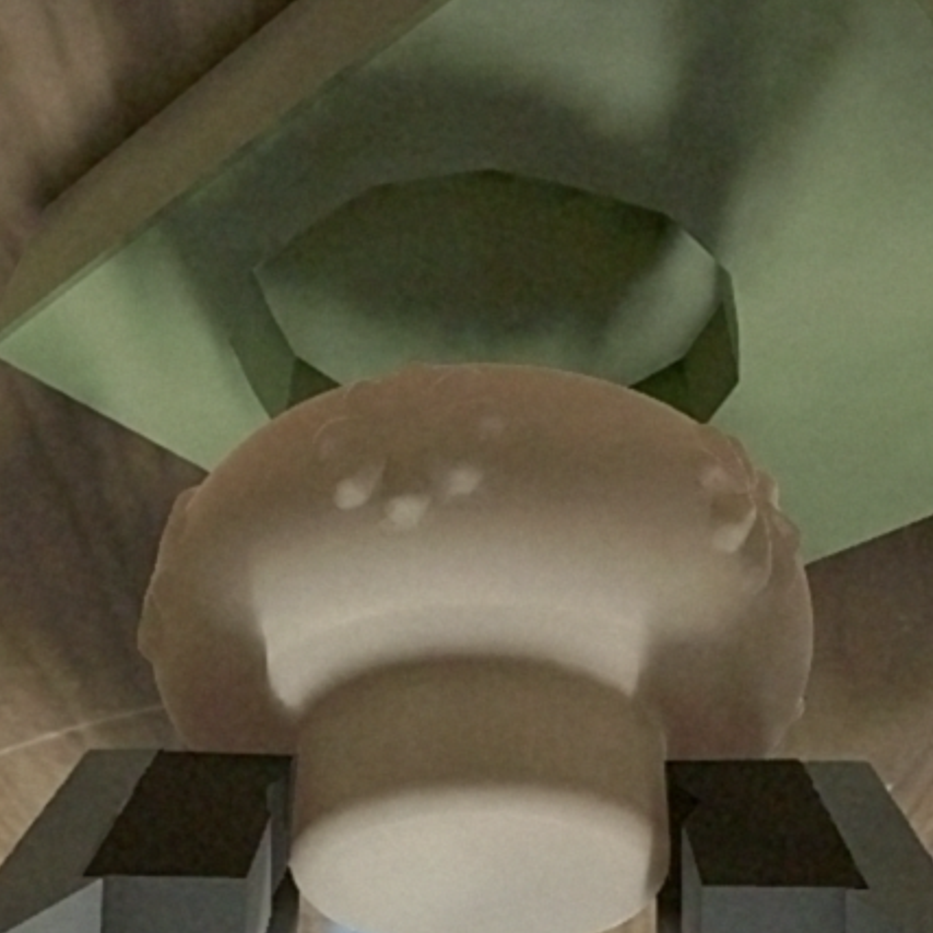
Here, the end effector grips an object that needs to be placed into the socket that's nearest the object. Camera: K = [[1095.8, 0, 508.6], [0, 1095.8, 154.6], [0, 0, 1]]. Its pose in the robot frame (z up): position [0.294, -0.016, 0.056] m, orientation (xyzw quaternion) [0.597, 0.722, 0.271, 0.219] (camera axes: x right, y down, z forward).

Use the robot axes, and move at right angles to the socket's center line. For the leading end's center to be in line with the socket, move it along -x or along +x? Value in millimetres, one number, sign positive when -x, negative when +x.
-5.1
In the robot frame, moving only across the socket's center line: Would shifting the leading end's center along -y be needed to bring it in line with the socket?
no
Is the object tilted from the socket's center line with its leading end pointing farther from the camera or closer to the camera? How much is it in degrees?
4° farther
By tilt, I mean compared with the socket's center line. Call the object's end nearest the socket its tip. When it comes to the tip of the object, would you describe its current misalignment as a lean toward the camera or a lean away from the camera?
Away
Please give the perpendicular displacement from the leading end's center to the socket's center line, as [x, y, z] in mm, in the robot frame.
[5.1, 1.2, 0.0]
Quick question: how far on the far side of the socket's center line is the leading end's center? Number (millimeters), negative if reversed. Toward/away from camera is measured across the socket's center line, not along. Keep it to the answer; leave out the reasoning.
-5.2
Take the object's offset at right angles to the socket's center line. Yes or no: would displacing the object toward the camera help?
No
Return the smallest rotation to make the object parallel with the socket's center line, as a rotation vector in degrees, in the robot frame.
[-1, 4, 0]
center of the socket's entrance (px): (489, 361)
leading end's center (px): (484, 535)
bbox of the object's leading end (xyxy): [214, 350, 754, 674]
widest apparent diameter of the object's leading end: 539 px
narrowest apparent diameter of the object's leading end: 325 px
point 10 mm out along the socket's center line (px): (489, 441)
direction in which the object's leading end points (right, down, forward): [-0.01, -0.59, 0.81]
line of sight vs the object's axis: 56°
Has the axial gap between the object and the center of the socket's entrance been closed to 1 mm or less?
no
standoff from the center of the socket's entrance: 23.1 mm
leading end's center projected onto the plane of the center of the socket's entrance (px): (487, 329)
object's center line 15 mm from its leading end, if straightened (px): (483, 714)
